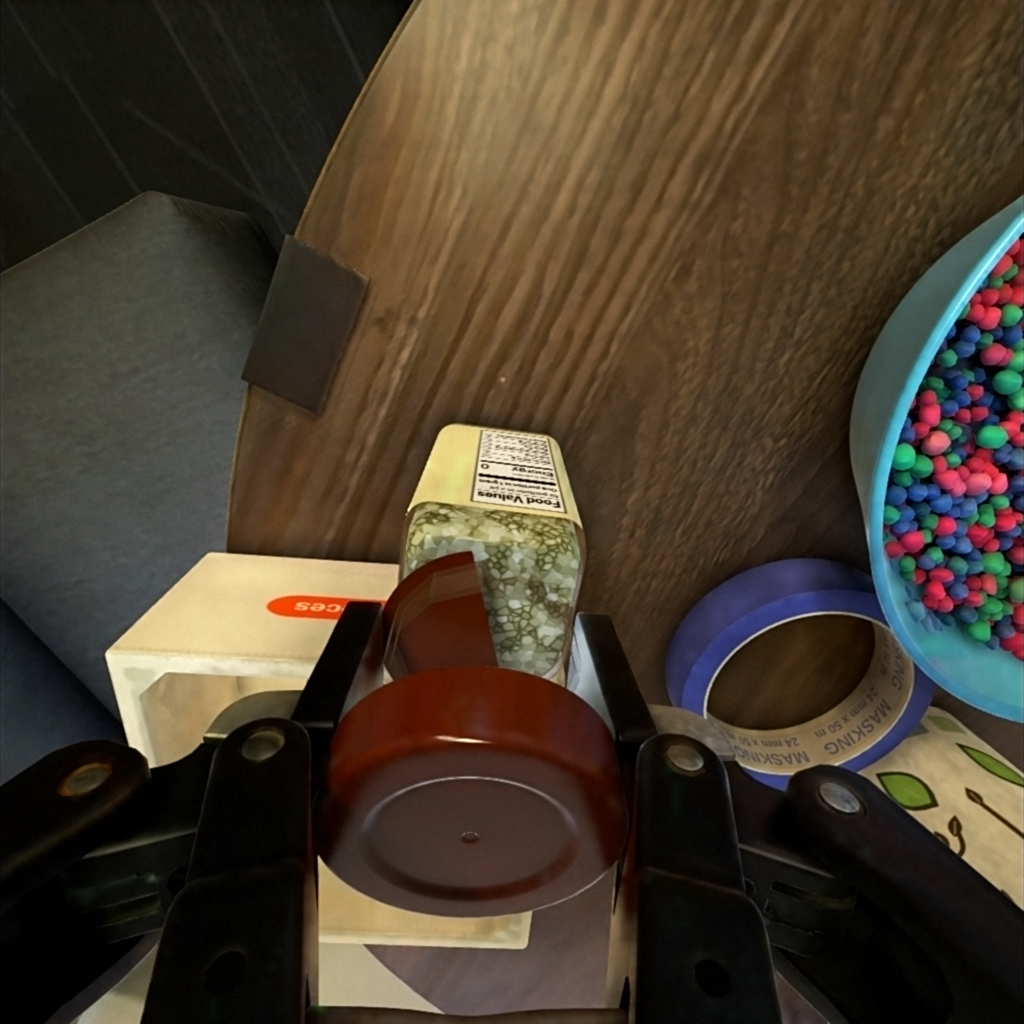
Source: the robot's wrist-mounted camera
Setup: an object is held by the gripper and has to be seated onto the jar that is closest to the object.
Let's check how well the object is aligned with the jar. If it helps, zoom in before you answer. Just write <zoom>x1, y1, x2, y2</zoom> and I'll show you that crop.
<zoom>230, 430, 760, 960</zoom>
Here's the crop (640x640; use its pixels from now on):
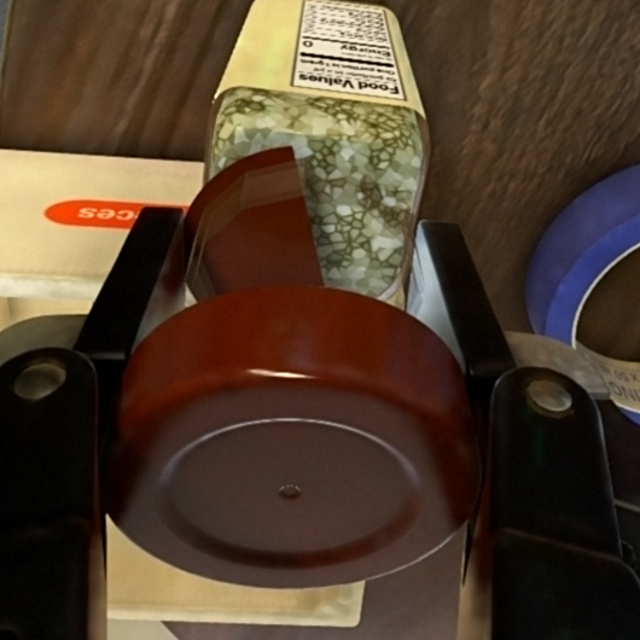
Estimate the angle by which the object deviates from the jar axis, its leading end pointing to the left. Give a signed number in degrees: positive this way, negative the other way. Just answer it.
1
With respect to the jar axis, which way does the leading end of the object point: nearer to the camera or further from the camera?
Nearer
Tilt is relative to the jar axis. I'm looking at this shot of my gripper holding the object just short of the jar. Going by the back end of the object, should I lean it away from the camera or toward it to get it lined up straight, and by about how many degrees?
Toward the camera, 7°
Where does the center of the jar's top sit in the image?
[303, 292]
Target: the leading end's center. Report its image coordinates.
[294, 405]
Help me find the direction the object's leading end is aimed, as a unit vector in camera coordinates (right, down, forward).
[-0.02, -0.51, 0.86]
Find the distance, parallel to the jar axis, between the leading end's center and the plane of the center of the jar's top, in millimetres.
22 mm
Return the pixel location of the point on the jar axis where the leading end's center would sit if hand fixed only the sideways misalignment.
[297, 407]
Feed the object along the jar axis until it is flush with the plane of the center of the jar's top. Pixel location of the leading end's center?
[301, 291]
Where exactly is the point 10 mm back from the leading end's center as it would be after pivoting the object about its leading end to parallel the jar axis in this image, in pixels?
[289, 475]
